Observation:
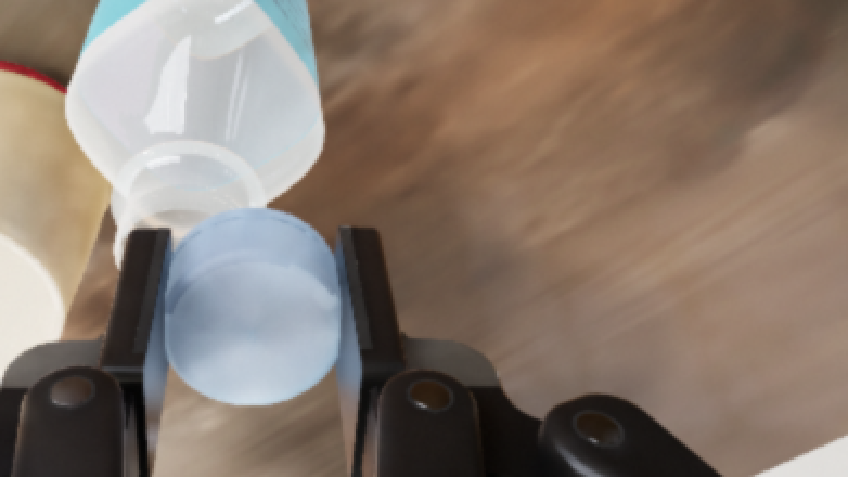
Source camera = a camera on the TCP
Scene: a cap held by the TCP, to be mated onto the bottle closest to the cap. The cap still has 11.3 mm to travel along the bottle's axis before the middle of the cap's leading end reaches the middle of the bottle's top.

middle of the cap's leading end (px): [252, 283]
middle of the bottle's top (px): [184, 258]
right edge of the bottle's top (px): [254, 261]
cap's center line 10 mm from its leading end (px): [252, 314]
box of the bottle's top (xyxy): [114, 203, 253, 308]
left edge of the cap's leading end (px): [165, 279]
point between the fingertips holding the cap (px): [253, 272]
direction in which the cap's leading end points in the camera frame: [-0.04, -0.40, 0.92]
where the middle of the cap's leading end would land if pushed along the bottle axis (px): [252, 242]
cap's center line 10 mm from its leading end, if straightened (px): [252, 324]

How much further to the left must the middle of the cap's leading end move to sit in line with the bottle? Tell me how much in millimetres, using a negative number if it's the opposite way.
13

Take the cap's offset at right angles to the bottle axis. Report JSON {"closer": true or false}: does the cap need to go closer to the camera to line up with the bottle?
{"closer": false}

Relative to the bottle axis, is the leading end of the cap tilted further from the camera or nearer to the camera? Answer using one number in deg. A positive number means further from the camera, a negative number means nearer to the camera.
12

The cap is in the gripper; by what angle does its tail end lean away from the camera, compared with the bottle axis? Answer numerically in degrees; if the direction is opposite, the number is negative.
-12
